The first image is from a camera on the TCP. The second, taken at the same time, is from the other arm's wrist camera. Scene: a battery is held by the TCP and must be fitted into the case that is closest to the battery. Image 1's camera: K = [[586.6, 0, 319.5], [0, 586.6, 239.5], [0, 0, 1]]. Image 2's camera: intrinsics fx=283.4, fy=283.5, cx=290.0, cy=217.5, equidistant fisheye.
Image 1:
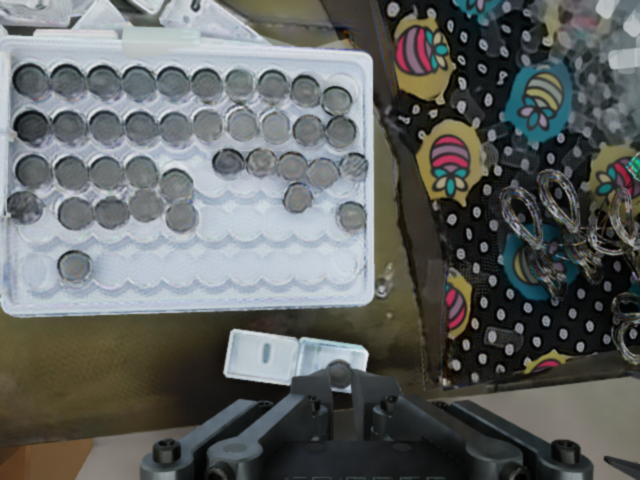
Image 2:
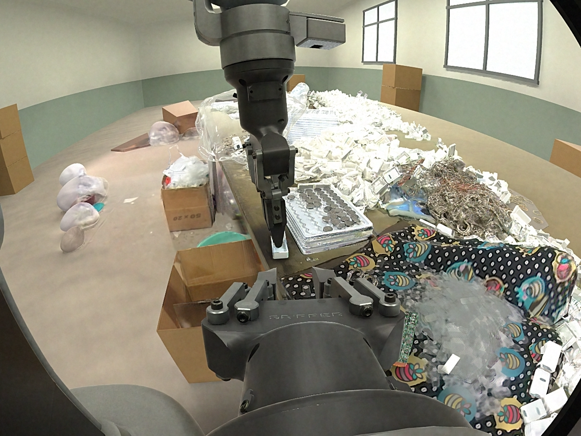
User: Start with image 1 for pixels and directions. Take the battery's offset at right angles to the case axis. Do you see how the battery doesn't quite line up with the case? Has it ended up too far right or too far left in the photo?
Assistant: It's ended up too far right.
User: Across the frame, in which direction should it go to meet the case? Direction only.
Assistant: left
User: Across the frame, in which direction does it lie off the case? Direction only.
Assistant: right
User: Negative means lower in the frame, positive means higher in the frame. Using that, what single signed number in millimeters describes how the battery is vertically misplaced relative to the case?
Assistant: -1.4 mm
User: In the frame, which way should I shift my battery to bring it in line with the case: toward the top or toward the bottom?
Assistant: top
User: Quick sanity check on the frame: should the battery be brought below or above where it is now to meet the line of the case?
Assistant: Above
